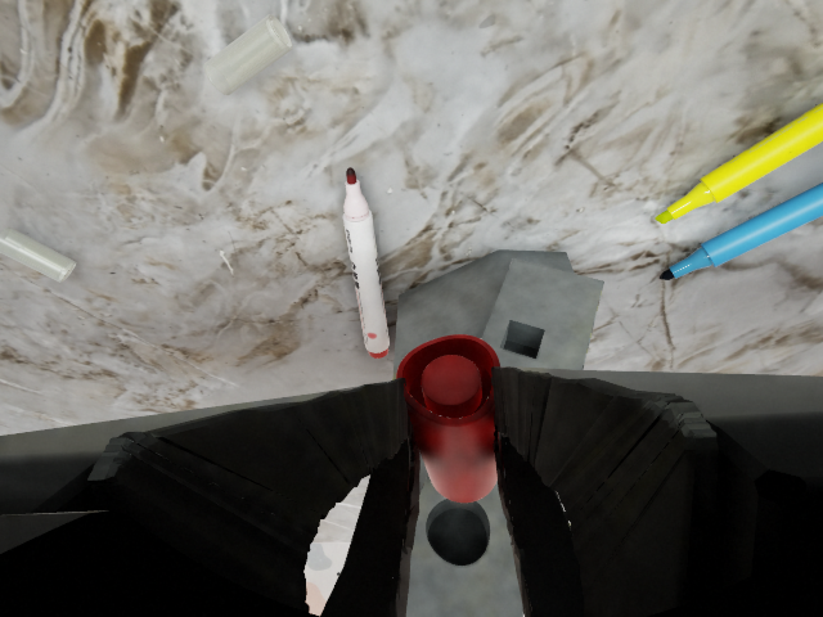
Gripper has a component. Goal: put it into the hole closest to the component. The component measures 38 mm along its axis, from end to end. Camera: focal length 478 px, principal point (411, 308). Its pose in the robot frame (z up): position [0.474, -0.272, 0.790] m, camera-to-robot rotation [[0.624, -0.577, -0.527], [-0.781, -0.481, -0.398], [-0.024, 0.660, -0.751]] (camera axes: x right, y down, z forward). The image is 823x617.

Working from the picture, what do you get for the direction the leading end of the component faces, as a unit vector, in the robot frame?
[-0.68, -0.72, -0.15]
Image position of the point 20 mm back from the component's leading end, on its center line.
(457, 425)
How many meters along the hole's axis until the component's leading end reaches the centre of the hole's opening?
Unclear from nearly end-on: roughly 0.0550 to 0.0740 m. A side view would settle it.
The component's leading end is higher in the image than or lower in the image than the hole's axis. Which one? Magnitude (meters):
0.0004 m lower
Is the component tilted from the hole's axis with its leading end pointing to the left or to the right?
right
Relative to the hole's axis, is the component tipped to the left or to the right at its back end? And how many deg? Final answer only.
4 degrees left
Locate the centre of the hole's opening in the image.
(458, 529)
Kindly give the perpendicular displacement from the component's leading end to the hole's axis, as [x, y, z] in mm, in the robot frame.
[0.0, 0.2, -0.4]
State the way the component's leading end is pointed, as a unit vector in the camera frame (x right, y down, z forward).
[0.14, 0.64, 0.75]
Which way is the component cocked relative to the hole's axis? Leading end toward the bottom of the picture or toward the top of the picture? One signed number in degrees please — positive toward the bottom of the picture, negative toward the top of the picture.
4
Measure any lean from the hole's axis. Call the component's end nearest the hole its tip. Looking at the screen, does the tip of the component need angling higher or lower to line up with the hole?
Higher
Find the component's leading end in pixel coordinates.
(463, 467)
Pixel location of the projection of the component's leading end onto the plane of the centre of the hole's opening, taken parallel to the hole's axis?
(458, 530)
